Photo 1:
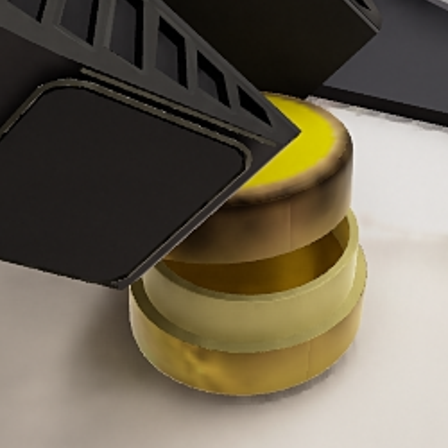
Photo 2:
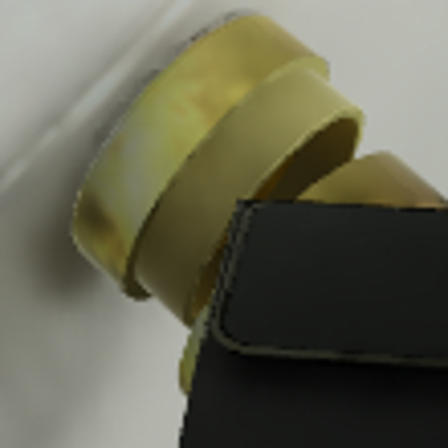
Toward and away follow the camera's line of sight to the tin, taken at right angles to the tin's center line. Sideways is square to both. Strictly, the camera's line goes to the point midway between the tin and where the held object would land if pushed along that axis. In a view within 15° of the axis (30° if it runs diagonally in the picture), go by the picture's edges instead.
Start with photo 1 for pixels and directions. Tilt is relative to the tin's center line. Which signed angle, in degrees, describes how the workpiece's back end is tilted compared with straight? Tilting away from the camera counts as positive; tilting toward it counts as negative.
+7°

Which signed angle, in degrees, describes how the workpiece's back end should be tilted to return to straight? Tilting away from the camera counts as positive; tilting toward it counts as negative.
-7°

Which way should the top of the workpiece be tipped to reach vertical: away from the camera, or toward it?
toward

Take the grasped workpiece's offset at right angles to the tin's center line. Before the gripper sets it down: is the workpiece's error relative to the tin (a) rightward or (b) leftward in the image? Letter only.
b

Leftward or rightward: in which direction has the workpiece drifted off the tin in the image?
Leftward

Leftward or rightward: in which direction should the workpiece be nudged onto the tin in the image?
Rightward

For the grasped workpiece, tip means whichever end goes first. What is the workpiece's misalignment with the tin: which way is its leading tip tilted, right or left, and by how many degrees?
Right, 3 degrees
